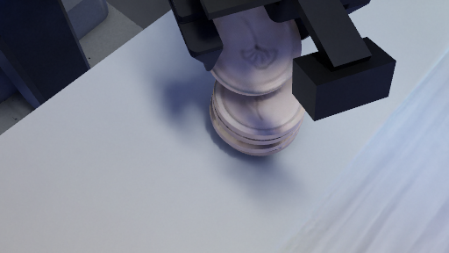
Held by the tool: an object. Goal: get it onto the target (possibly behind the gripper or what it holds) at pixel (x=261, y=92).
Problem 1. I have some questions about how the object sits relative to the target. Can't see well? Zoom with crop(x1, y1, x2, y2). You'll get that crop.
crop(120, 0, 330, 210)
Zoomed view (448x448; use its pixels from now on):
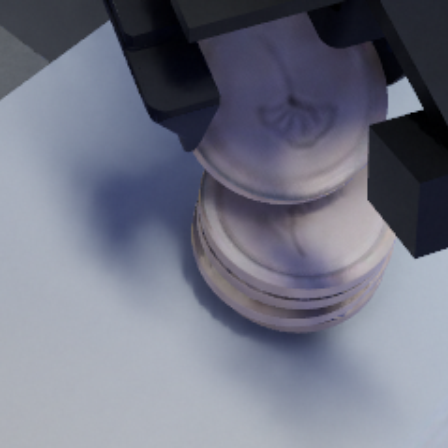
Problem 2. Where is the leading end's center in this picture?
(280, 100)
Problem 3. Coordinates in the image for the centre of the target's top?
(301, 196)
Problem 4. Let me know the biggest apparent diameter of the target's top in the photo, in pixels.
204 px
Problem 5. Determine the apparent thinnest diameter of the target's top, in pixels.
175 px
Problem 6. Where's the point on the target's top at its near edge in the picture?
(283, 288)
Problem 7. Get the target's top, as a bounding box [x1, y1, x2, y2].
[200, 112, 402, 289]
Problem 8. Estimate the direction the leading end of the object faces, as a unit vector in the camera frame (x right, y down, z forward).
[-0.17, 0.06, 0.98]
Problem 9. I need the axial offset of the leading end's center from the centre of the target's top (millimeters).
23.9 mm
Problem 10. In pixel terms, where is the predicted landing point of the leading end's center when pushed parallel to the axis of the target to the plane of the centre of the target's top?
(274, 135)
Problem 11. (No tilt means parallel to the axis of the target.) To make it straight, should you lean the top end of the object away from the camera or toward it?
away
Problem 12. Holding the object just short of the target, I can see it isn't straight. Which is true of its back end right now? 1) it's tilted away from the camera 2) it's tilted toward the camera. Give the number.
2
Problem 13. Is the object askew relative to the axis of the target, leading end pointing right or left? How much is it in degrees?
left, 11.7°
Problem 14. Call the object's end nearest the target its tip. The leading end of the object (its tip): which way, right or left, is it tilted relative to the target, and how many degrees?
Left, 11.7°
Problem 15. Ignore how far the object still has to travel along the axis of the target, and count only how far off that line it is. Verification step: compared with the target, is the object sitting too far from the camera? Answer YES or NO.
YES
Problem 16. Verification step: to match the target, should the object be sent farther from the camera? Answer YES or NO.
NO
